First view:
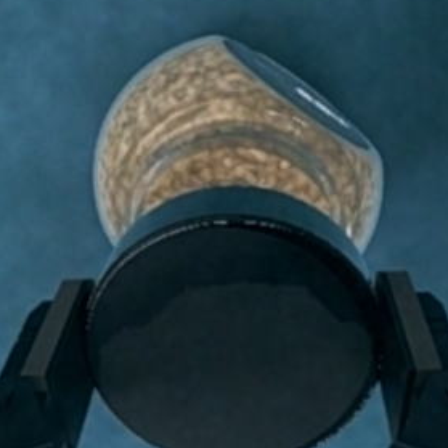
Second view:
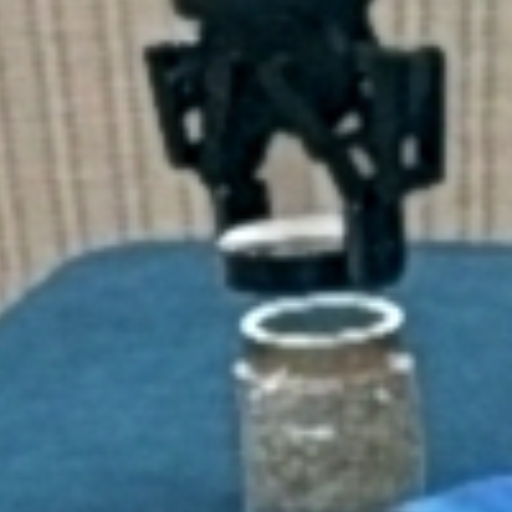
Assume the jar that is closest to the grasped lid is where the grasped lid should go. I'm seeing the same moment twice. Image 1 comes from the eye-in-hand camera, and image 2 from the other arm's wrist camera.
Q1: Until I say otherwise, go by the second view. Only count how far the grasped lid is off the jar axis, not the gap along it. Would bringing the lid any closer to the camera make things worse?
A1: Yes

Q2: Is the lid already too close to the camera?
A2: Yes

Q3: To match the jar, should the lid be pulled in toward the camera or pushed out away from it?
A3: Pushed out

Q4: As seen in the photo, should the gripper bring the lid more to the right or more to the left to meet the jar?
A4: It should bring it more to the right.
